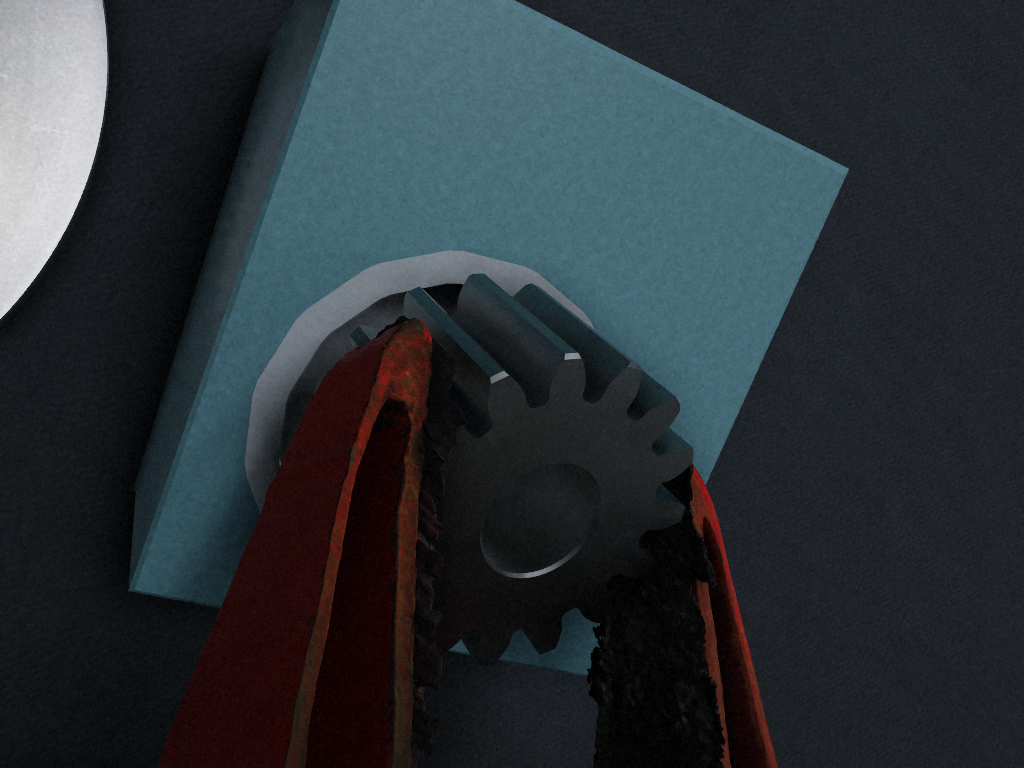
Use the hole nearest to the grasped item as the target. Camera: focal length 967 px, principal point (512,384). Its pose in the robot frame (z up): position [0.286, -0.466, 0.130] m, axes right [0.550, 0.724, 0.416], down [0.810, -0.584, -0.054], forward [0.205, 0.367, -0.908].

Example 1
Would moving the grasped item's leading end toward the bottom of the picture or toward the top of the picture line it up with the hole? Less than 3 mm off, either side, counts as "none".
down
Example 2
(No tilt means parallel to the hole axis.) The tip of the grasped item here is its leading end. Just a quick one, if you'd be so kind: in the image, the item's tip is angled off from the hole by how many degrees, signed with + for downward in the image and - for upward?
-9.6°
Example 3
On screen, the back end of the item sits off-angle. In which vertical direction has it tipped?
Down
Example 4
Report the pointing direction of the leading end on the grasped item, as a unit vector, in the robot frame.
[-0.43, 0.23, -0.87]
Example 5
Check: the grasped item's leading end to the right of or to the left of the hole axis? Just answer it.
right
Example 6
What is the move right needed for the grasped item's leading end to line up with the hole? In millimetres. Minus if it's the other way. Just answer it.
-0.9
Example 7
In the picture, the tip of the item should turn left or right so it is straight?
right
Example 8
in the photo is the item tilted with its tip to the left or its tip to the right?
left
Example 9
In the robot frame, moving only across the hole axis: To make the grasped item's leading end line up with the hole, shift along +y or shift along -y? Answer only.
-y
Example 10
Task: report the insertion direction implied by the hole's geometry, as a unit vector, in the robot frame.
[-0.23, 0.27, -0.93]
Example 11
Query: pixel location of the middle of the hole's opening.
(442,441)
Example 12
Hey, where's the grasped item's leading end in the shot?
(457,419)
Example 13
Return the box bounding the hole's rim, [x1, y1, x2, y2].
[280, 283, 589, 583]
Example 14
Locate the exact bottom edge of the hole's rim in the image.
(446,582)
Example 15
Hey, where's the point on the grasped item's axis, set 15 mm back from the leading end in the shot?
(504,476)
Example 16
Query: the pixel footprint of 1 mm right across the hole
6.9
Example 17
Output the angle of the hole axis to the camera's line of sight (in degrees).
25.8
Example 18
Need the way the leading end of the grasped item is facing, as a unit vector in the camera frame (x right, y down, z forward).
[-0.44, -0.44, 0.79]
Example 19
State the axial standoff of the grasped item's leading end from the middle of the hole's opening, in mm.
4.6
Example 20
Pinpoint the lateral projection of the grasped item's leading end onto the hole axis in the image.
(451,452)
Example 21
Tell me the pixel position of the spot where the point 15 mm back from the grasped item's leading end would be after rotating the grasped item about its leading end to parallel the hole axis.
(489,460)
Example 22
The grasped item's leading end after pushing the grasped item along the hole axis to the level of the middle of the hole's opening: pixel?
(448,409)
